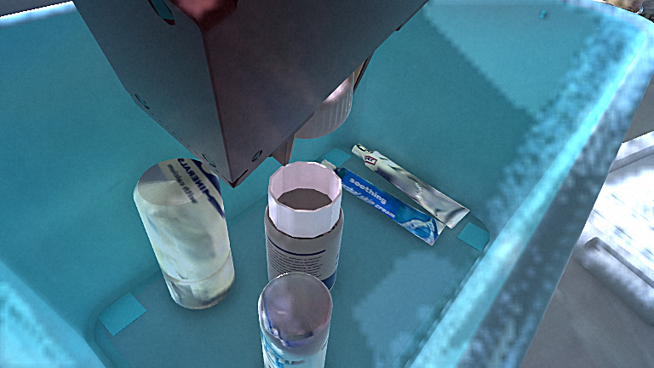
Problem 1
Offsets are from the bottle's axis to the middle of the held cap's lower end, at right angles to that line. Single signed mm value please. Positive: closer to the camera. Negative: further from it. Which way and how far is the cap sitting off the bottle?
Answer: -22.3
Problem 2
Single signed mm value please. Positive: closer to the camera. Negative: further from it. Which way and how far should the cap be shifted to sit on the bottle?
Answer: 22.3
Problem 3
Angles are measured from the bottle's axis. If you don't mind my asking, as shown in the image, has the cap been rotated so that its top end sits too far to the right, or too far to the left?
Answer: Its top end sits 2.6° too far to the left.
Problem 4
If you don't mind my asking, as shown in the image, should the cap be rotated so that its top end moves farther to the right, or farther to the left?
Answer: Its top end should move 2.6° farther to the right.
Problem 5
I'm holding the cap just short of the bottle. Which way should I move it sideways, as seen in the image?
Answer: Right.
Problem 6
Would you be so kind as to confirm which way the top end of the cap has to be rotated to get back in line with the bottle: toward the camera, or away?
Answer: Away
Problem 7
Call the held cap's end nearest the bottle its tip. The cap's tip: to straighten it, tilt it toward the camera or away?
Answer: Toward, by 21.6°.
